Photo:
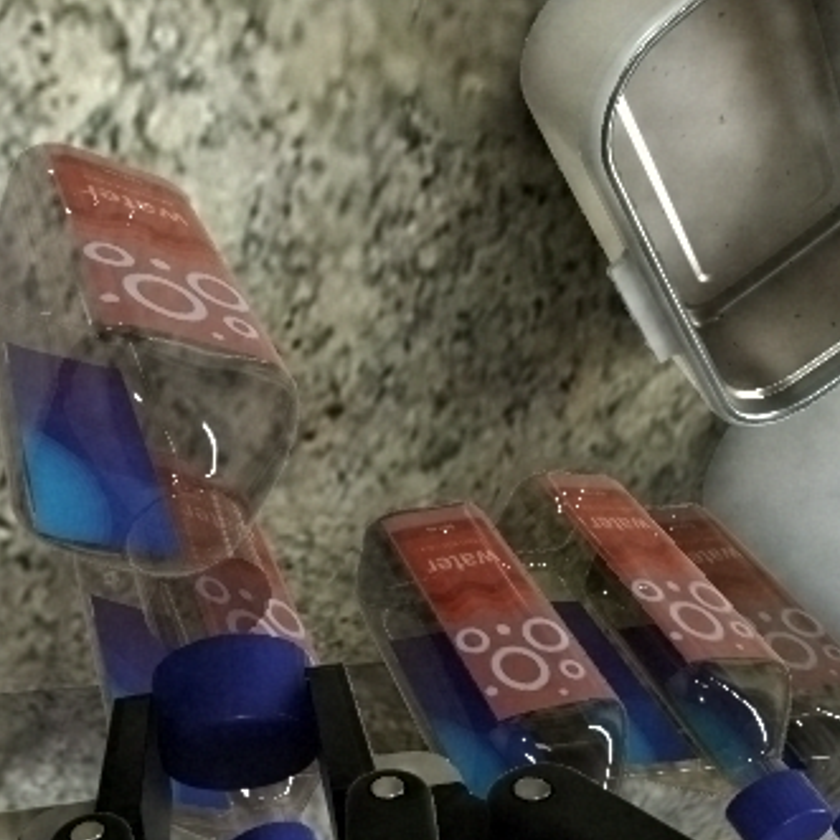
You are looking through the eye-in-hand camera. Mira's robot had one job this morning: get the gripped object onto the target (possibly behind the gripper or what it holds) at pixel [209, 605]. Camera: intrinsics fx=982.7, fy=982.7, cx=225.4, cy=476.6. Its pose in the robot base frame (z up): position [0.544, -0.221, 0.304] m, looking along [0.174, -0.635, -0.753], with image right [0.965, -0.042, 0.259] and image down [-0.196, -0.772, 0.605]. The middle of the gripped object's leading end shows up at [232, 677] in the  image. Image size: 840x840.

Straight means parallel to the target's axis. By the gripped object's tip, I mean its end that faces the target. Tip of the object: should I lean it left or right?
Left.

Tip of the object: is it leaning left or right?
Right.

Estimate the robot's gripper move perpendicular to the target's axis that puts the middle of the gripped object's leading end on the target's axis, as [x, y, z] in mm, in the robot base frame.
[-0.6, 5.4, 0.0]

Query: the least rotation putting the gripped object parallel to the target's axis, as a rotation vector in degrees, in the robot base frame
[-10, 10, 0]

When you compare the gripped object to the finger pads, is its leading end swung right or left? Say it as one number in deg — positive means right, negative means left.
+1

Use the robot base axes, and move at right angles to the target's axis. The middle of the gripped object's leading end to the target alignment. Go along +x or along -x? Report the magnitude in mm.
-x, 1 mm

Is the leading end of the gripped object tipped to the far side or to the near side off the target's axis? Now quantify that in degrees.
near side, 8°

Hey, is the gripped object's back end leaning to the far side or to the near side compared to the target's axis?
far side

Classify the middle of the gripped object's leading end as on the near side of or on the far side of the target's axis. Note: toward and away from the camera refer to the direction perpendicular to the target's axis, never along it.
far side

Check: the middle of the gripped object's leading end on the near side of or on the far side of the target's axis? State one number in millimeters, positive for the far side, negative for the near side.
+5
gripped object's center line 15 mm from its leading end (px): [240, 750]
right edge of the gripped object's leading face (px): [312, 662]
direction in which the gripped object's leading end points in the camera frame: [-0.10, -0.75, 0.66]
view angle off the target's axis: 48°
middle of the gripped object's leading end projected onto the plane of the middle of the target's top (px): [213, 623]
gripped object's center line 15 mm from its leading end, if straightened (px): [254, 740]
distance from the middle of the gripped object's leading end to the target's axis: 5 mm
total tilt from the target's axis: 14°
